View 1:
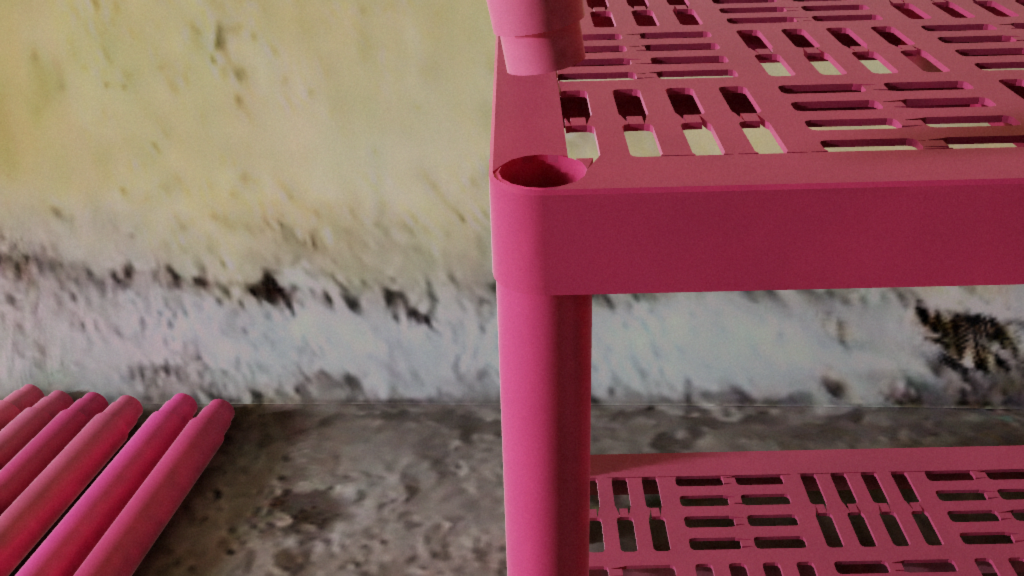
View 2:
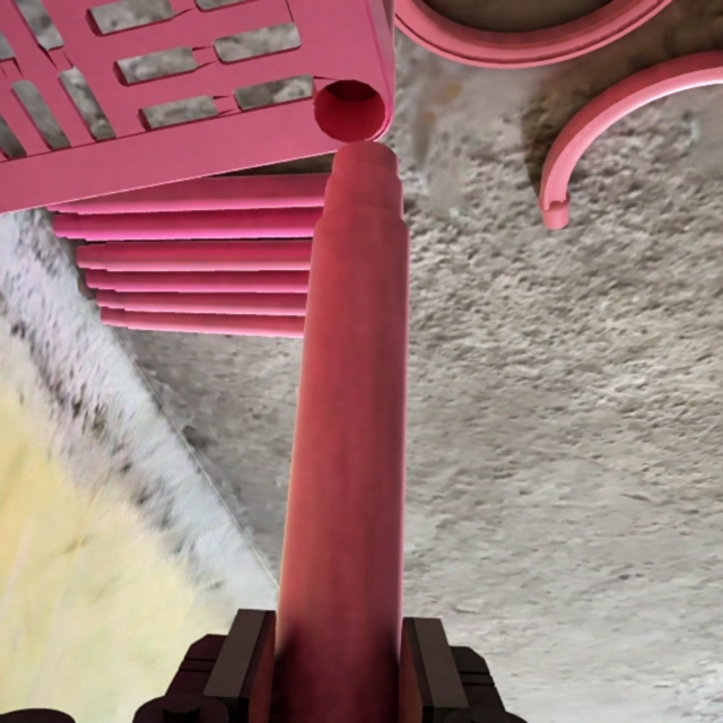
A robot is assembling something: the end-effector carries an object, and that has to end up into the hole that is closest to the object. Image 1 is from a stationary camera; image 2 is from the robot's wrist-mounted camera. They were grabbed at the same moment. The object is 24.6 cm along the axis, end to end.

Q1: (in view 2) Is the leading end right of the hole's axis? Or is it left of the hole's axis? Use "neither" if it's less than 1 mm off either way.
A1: Right
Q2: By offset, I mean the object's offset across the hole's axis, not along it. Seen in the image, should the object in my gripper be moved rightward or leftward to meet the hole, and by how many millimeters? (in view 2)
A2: Leftward, 5.8 mm
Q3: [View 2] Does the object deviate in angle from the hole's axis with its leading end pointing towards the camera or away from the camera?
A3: Towards
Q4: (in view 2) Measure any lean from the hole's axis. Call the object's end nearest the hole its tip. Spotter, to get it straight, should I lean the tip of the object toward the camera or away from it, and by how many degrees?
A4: Away from the camera, 10°
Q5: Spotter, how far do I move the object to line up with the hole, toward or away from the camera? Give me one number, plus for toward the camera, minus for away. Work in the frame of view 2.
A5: -2.9 mm
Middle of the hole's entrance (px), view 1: (542, 171)
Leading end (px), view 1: (546, 63)
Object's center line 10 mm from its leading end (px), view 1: (538, 18)
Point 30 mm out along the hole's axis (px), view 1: (541, 49)
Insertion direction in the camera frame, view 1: [0.03, 0.88, 0.47]
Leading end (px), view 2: (366, 164)
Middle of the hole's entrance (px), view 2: (349, 111)
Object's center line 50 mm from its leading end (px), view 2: (357, 320)
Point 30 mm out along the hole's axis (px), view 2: (343, 174)
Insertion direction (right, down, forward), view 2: [0.04, -0.77, 0.64]
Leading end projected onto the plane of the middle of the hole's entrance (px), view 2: (369, 104)
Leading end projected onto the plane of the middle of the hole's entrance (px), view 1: (547, 181)
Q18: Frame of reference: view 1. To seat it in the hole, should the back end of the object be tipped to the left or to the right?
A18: right
